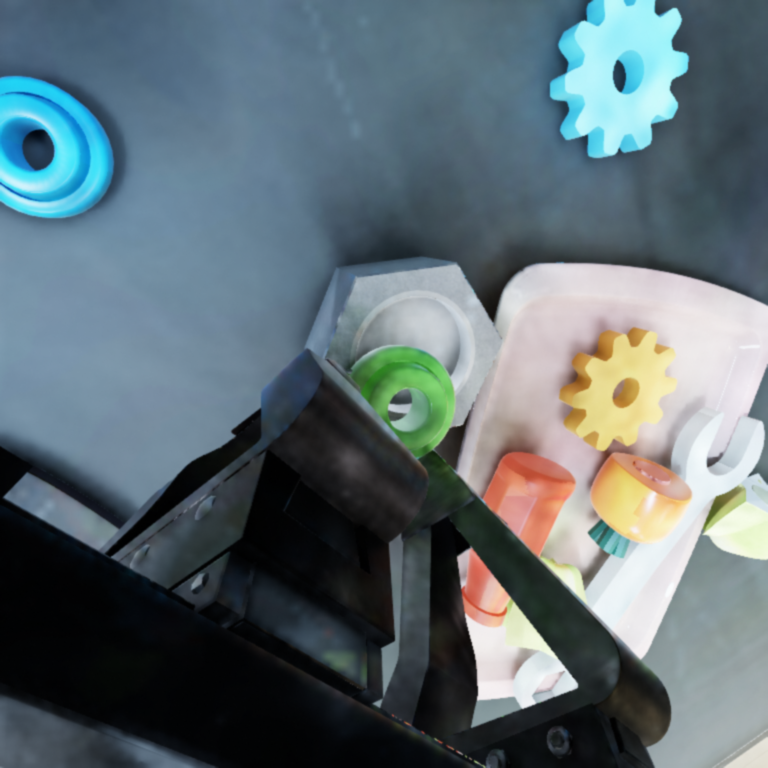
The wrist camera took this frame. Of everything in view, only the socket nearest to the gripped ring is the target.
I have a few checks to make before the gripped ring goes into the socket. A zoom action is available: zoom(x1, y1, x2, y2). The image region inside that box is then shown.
zoom(240, 200, 520, 480)
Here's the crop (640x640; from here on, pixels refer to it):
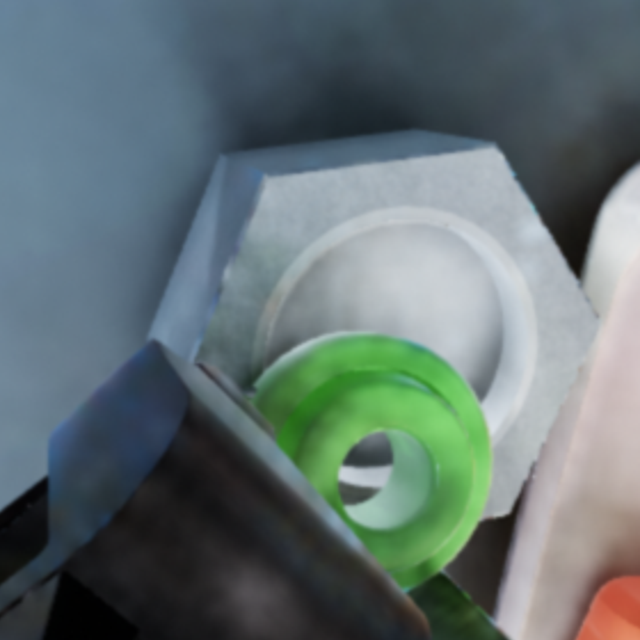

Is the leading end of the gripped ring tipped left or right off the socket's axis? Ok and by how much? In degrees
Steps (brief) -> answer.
Leading end at (350, 462)
10 mm back along its center line: (378, 476)
If it were straight, that would be at (374, 490)
The difference has a component of 3.7 px right
At about 7.74 px/mm, that's 3.7 / 7.74 = 0.5 mm
Its back end leans asin(0.5 / 10) = 3° that way, so its leading end points left
Answer: Left, 3°

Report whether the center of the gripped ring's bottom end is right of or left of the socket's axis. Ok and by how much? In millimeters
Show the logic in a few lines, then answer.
Leading end at (350, 462), socket at (399, 360)
Gap along the axis ≈ 8.6 mm
Pushed straight in, it lands at (332, 440)
Its miss has a component of 66.8 px left
Scale that way ≈ 6.86 px/mm
Offset = 66.8 / 6.86 = 9.7 mm
Answer: Left, 9.7 mm

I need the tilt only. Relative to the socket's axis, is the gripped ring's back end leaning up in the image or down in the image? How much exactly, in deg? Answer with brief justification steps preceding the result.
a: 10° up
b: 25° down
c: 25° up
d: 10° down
Leading end at (350, 462)
10 mm back along its center line: (378, 476)
If it were straight, that would be at (374, 490)
The difference has a component of 13.0 px up in the image
At about 7.51 px/mm, that's 13.0 / 7.51 = 1.7 mm
Its back end leans asin(1.7 / 10) = 10° that way, so its leading end points down in the image
Answer: a

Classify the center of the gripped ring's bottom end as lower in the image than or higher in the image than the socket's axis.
Lower
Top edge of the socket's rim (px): (402, 218)
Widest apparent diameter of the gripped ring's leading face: 262 px
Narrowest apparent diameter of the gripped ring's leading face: 241 px
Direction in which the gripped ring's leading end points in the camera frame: [-0.32, -0.14, 0.94]
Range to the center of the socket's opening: 14.5 cm
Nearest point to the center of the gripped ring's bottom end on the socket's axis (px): (421, 377)
